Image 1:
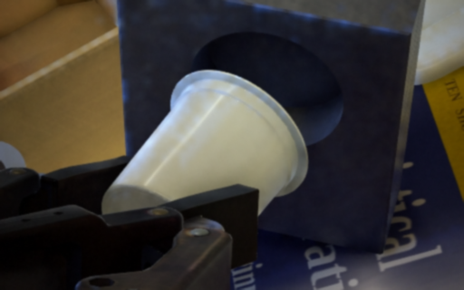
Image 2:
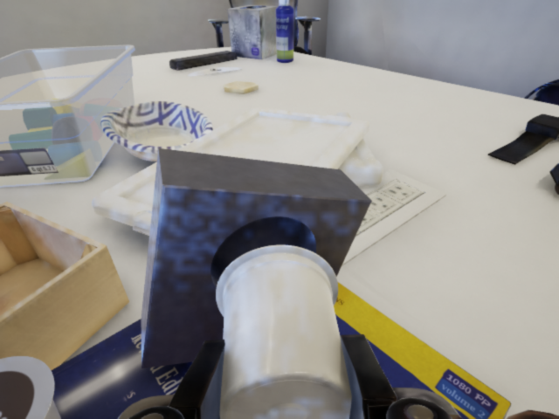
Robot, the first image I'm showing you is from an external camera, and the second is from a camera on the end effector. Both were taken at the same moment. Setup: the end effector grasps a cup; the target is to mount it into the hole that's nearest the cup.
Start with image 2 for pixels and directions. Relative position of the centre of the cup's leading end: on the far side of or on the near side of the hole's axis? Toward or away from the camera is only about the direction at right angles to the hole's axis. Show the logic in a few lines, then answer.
Image 2: leading end at [277, 294], hole at [266, 262]
Image 1: leading end at [238, 134], hole at [265, 92]
Let g be the gap along the axis, d the offset away from image 2's camera, and s the offset to the right in image 2
s ≈ -0.9 mm
In image 2 it looks 13.2 mm out along the axis: 0.72 g + 0.69 d = 13.2
In image 1 it looks -3.4 mm across the axis (right is positive): 0.69 d + 0.72 s = -3.4
Solving: g = 22.2 mm, d = -4.0 mm
Answer: near side
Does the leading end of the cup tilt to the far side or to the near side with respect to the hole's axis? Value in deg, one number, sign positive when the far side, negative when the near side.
9
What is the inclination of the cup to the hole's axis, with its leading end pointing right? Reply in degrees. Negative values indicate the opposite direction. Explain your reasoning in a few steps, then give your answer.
Leading end at [277, 294]
30 mm back along its center line: [283, 363]
If it were straight, that would be at [306, 363]
The difference has a component of 21.6 px left
At about 3.16 px/mm, that's 21.6 / 3.16 = 6.8 mm
Its back end leans asin(6.8 / 30) = 13° that way, so its leading end points right
Answer: 13
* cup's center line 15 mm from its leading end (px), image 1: [212, 165]
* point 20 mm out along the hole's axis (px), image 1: [249, 137]
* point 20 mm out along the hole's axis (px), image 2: [280, 295]
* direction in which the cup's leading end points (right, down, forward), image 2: [-0.06, -0.51, 0.86]
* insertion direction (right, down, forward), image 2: [-0.32, -0.54, 0.77]
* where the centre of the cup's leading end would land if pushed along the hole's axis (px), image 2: [261, 257]
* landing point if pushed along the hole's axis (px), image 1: [257, 84]
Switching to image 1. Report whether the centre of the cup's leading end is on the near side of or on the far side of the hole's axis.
near side
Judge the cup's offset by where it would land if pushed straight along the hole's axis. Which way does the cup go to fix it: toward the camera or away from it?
Away from the camera, 2.2 mm.
